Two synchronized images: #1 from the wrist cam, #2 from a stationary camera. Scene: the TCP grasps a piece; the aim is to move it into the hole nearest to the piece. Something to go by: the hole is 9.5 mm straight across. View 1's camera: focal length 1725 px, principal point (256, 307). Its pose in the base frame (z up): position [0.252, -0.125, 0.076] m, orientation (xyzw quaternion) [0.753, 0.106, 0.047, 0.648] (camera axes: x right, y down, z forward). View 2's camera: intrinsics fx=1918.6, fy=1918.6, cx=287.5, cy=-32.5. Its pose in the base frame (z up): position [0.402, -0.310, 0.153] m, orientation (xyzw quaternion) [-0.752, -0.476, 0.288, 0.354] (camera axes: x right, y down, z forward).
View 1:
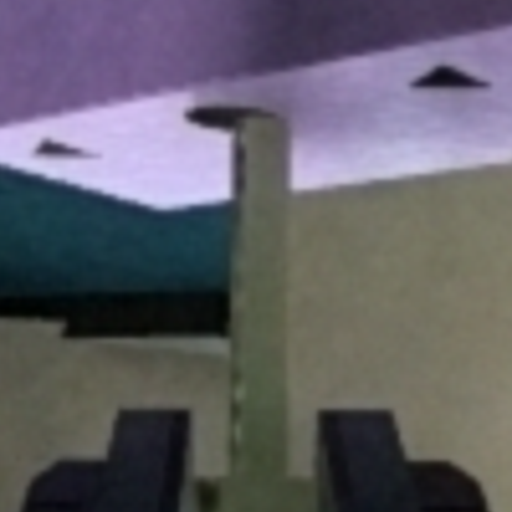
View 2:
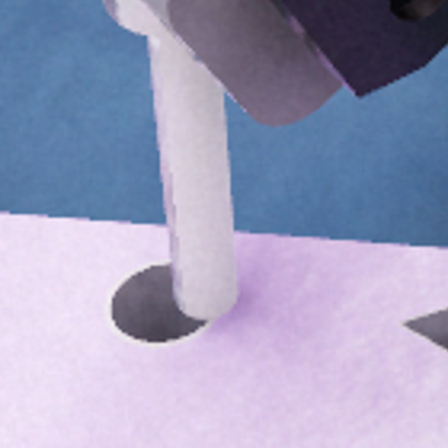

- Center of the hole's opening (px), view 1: (233, 119)
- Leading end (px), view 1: (261, 122)
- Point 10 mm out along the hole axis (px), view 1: (226, 219)
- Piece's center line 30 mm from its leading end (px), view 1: (258, 435)
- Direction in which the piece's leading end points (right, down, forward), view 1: [0.01, -0.98, 0.19]
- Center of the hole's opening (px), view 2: (164, 302)
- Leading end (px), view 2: (206, 297)
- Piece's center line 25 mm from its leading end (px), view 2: (187, 81)
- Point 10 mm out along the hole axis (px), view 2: (148, 219)
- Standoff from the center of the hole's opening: 1 mm
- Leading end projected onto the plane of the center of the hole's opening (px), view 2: (207, 304)
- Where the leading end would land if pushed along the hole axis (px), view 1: (262, 113)
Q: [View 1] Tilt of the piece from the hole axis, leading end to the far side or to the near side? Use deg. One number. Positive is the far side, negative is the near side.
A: 2
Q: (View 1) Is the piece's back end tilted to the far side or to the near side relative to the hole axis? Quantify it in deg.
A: Near side, 2°
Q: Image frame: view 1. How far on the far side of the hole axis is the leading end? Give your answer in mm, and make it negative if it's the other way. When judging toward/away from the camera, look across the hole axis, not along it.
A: -3
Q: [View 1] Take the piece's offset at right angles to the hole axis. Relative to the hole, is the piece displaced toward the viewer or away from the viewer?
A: Toward the viewer
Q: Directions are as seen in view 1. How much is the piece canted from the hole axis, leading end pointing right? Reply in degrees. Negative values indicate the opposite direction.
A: -3
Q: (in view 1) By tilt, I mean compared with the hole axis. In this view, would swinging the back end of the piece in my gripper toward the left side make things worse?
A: No
